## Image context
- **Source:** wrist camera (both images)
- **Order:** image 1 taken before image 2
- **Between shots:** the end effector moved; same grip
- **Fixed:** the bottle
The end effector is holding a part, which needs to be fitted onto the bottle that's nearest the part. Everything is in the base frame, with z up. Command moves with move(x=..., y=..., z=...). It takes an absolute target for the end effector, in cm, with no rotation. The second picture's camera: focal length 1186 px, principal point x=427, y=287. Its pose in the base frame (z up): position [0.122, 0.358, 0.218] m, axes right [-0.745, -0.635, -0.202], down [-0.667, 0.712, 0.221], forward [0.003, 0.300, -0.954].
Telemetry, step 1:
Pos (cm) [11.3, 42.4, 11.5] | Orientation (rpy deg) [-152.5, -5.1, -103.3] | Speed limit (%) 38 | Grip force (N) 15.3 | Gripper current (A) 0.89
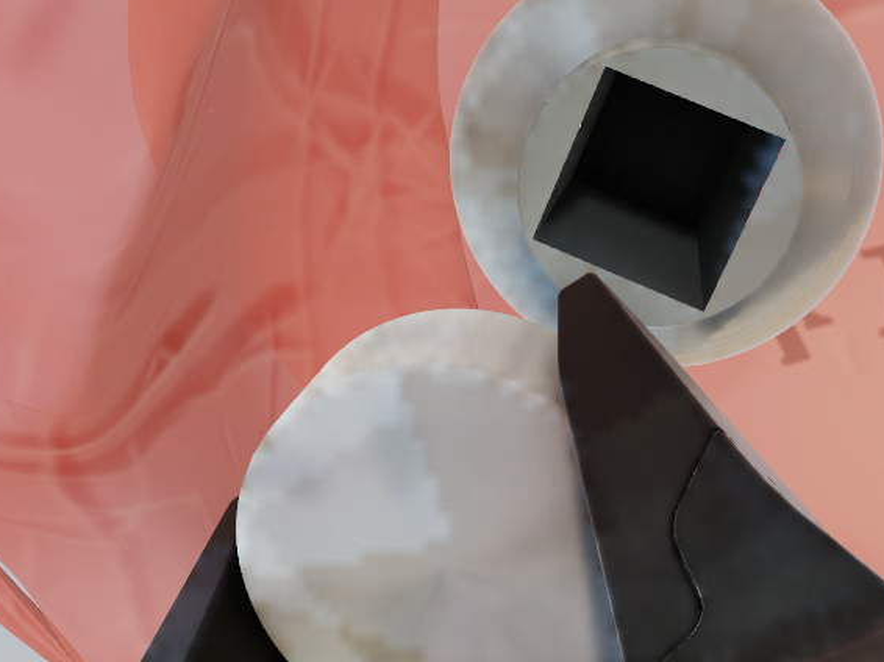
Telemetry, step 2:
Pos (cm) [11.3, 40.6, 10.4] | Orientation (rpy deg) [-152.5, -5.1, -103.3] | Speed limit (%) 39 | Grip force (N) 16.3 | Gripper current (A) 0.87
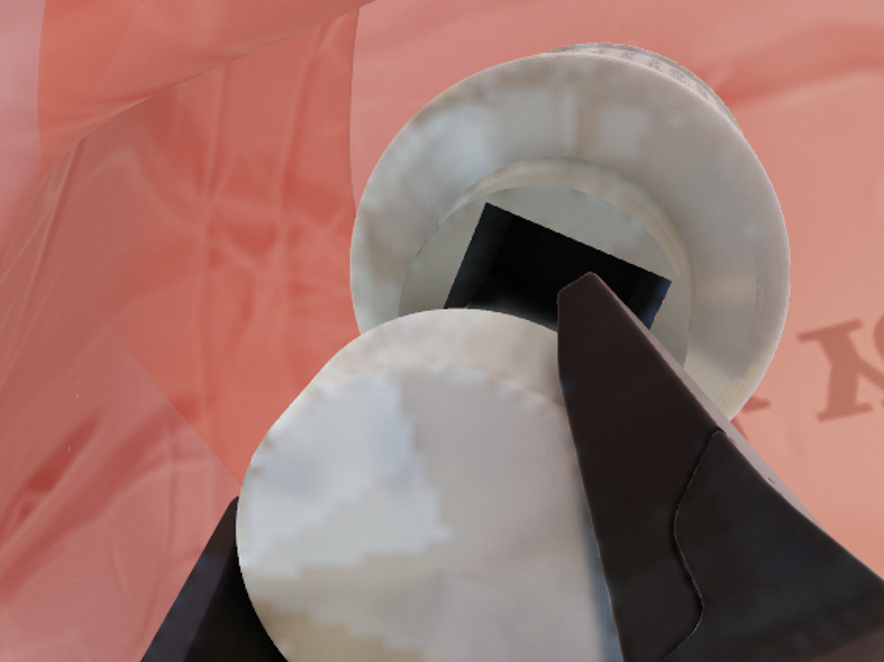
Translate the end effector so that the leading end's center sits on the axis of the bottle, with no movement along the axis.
move(x=11.8, y=39.2, z=10.4)
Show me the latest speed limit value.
39%
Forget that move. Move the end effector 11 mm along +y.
move(x=11.3, y=41.7, z=10.4)
